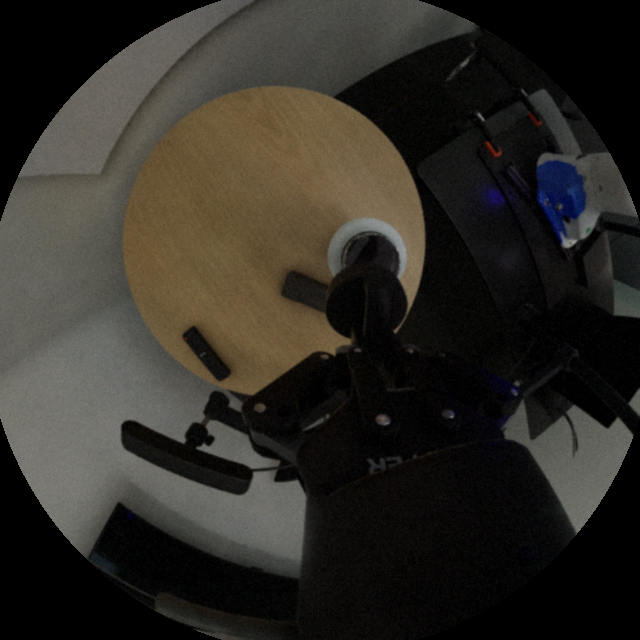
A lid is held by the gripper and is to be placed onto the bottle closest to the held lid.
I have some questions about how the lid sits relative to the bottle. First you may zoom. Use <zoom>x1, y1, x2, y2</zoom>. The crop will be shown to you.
<zoom>270, 180, 460, 370</zoom>
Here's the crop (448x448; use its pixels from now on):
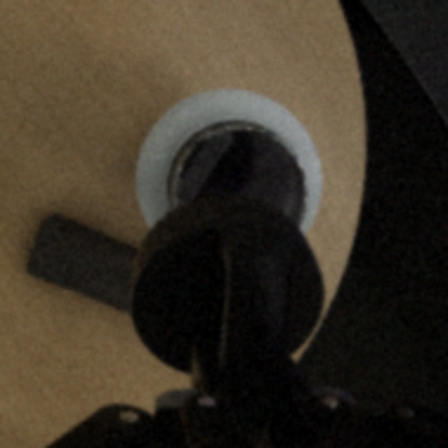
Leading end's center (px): (222, 275)
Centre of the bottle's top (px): (241, 194)
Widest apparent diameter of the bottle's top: 136 px
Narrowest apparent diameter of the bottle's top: 134 px
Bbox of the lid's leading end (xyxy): [132, 193, 310, 342]
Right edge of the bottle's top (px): (308, 198)
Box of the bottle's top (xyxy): [171, 126, 307, 260]
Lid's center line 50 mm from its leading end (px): (240, 368)
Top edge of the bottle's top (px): (244, 124)
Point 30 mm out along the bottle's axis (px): (252, 206)
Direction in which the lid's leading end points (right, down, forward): [0.04, -0.64, 0.76]
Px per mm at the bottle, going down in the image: 2.4
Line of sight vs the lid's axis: 35 degrees
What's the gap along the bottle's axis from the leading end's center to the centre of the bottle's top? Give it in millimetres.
Hard to tell from nearly end-on: probably 21 to 45 mm. A look from the side would help.
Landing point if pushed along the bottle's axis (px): (216, 255)
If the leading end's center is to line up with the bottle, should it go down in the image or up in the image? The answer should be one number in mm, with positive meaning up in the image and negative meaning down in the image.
+26.7
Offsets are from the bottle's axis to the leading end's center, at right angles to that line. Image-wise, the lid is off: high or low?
Low
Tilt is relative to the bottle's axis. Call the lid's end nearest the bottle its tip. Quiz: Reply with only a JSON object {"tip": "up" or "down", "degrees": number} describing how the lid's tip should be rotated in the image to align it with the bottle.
{"tip": "down", "degrees": 17}
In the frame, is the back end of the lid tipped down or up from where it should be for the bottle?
down
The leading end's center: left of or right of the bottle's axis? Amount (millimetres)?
Left, 9.3 mm
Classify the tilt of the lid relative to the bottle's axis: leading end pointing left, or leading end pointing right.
Left
